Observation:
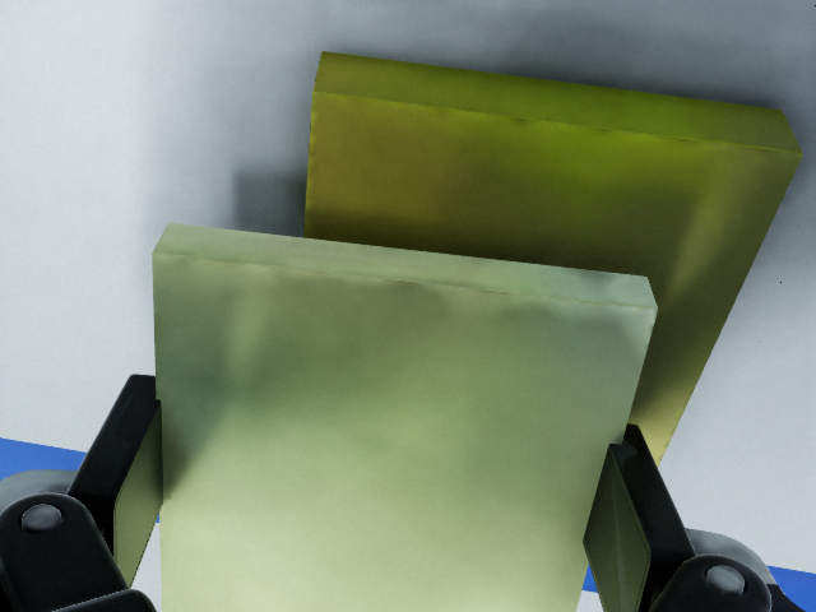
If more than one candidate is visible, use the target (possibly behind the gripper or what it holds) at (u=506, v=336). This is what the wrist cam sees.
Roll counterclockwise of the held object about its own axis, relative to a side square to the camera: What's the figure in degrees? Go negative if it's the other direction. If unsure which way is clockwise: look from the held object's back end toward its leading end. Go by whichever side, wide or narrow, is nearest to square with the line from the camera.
-3.8
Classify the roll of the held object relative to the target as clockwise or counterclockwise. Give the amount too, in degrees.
Counterclockwise, 0.5°
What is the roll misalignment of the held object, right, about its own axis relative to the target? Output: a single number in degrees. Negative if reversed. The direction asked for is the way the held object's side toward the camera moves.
-0.5
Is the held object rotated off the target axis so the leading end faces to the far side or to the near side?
Far side
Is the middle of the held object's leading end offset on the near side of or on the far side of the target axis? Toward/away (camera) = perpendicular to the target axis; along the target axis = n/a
Far side
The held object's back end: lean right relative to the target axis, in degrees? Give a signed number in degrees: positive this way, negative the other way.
+1.4
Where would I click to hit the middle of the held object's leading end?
[387, 440]
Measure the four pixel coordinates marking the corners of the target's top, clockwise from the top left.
[309, 89], [807, 152], [642, 507], [286, 470]
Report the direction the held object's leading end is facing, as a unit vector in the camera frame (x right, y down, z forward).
[0.01, -0.50, 0.87]
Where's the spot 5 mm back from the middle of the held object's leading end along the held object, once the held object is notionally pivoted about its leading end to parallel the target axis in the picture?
[386, 462]
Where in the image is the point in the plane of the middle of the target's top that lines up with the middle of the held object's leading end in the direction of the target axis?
[392, 371]
